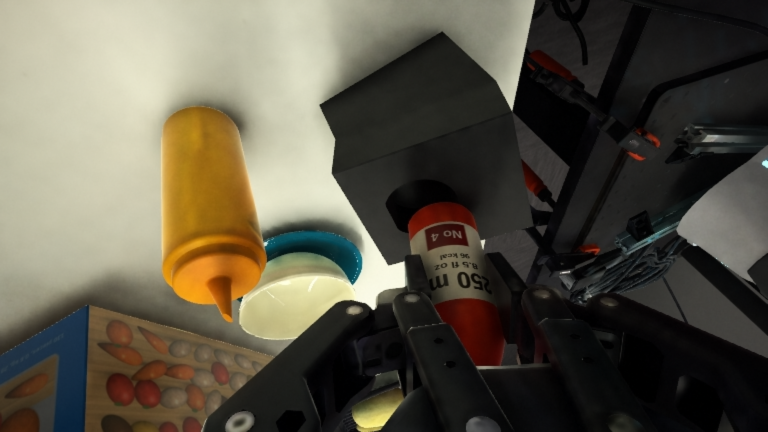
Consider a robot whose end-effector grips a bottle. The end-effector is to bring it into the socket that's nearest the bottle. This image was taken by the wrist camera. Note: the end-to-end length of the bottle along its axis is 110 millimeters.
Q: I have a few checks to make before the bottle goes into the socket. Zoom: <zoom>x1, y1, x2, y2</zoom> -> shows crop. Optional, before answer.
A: <zoom>310, 130, 610, 430</zoom>
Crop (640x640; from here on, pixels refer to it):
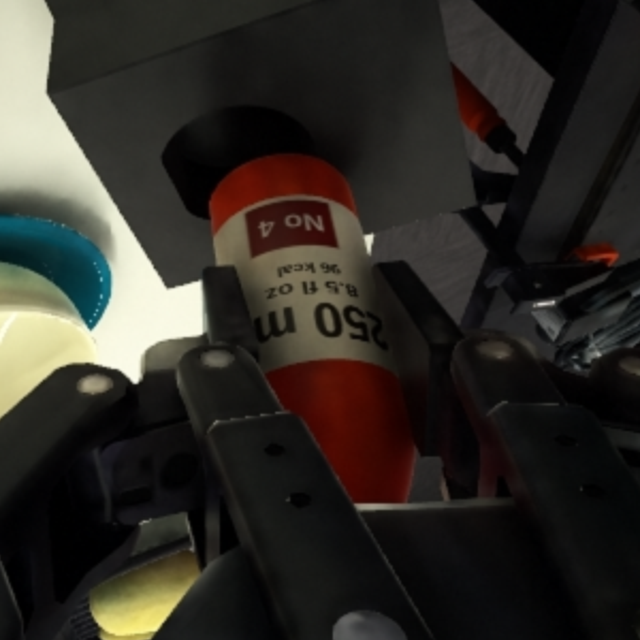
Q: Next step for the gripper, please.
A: Swing the bottle's rear end 3° toward the viewer, pivoting on its leading end. Move the bottle 7.7 mm to the left and 8.2 mm toward the viewer. Then push it straight in.
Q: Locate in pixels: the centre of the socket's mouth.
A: (238, 167)
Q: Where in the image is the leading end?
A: (277, 197)
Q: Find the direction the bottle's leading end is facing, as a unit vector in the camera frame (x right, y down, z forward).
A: [-0.05, -0.72, 0.69]
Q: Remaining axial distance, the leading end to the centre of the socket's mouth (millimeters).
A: 3.1 mm
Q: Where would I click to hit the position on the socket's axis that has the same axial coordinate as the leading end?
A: (239, 177)
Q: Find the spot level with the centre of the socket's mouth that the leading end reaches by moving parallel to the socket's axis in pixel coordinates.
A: (275, 187)
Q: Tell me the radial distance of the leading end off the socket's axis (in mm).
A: 11.3 mm
